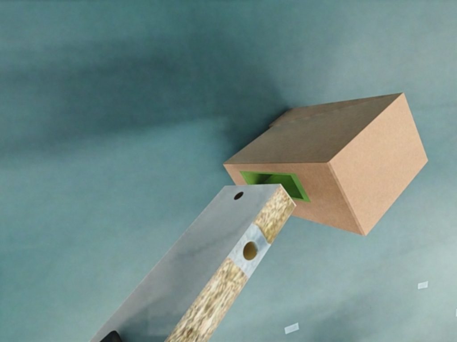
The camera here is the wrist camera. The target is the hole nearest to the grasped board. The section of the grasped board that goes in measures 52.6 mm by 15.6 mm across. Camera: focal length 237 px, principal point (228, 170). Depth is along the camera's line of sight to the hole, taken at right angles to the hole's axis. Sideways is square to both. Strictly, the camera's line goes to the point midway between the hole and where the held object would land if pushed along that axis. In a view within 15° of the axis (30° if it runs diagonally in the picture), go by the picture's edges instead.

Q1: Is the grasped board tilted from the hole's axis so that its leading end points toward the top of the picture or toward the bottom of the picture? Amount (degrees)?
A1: 10° up

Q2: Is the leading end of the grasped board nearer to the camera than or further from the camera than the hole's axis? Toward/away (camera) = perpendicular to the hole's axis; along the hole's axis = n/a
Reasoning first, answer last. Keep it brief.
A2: Leading end at (255, 194), hole at (269, 184)
Gap along the axis ≈ 15.4 mm
Pushed straight in, it lands at (273, 179)
Its miss has a component of 6.4 px nearer to the camera
Scale that way ≈ 0.69 px/mm
Offset = 6.4 / 0.69 = 9.3 mm
=> nearer

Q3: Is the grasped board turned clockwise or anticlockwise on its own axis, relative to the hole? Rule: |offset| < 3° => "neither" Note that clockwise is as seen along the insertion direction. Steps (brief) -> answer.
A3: Across its leading end, its midline runs from (248, 184) to (262, 203)
Matched to the hole, that would run from (248, 184) to (262, 203)
So it's rolled about 0°
=> neither

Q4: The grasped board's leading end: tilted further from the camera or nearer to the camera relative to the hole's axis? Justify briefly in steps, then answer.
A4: If it were straight, the grasped board would be seen about 69° from end-on
It's seen about 64° from end-on
Its rear end leans 69 - 64 = 5° nearer to the camera, so its leading end points further from the camera
=> further

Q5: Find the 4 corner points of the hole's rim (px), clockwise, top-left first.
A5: (242, 172), (290, 175), (304, 199), (253, 190)

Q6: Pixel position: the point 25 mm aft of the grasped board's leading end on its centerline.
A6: (230, 226)

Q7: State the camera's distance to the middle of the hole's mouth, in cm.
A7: 15.8 cm

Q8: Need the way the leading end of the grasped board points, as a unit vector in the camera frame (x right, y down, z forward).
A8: [0.60, -0.67, 0.44]

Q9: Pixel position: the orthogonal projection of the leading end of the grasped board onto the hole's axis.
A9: (252, 198)

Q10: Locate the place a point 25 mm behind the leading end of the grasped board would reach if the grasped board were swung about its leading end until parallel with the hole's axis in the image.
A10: (224, 221)
